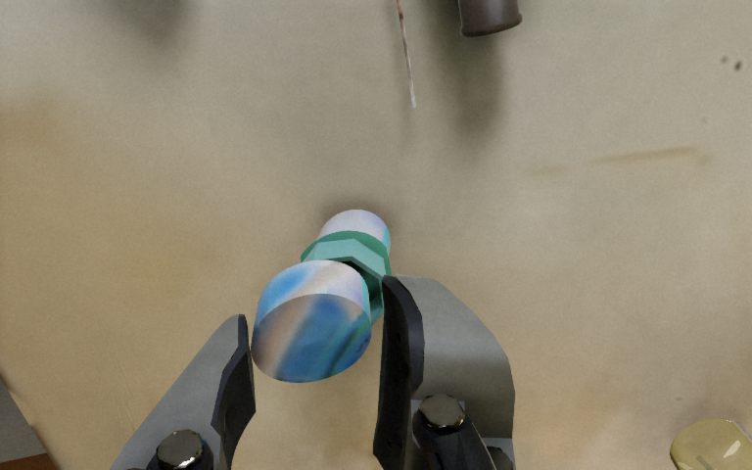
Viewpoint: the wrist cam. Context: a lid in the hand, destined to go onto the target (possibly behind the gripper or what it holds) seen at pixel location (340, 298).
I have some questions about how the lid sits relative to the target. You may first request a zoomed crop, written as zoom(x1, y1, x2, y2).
zoom(180, 140, 470, 430)
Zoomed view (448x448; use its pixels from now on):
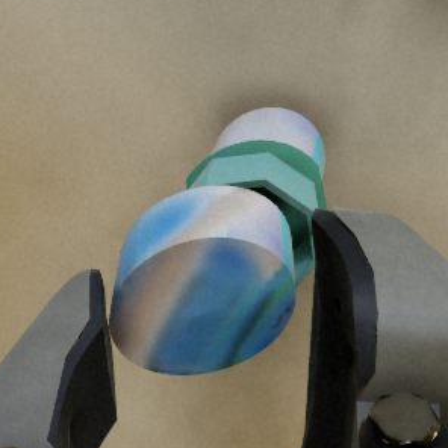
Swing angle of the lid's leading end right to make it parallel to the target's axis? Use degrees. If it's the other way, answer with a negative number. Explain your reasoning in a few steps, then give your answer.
Leading end at (205, 254)
10 mm back along its center line: (206, 294)
If it were straight, that would be at (197, 287)
The difference has a component of 9.8 px right
At about 5.92 px/mm, that's 9.8 / 5.92 = 1.7 mm
Its tail end leans asin(1.7 / 10) = 10° that way, so its leading end points left
Final answer: +10
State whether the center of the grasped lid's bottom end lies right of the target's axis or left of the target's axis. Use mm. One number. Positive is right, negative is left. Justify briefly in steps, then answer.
Leading end at (205, 254), target at (247, 244)
Gap along the axis ≈ 4.6 mm
Pushed straight on, it lands at (208, 241)
Its miss has a component of 38.9 px left
Scale that way ≈ 5.42 px/mm
Offset = 38.9 / 5.42 = 7.2 mm
Final answer: -7.2
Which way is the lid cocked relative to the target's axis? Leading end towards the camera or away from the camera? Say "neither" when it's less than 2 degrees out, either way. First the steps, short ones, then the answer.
Leading end at (205, 254)
10 mm back along its center line: (206, 294)
If it were straight, that would be at (197, 287)
The difference has a component of 6.8 px away from the camera
At about 4.84 px/mm, that's 6.8 / 4.84 = 1.4 mm
Its tail end leans asin(1.4 / 10) = 8° that way, so its leading end points towards the camera
Final answer: towards
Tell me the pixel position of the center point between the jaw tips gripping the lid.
(205, 283)
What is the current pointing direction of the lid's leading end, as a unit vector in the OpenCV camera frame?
[-0.11, -0.58, 0.81]
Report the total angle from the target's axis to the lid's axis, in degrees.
13
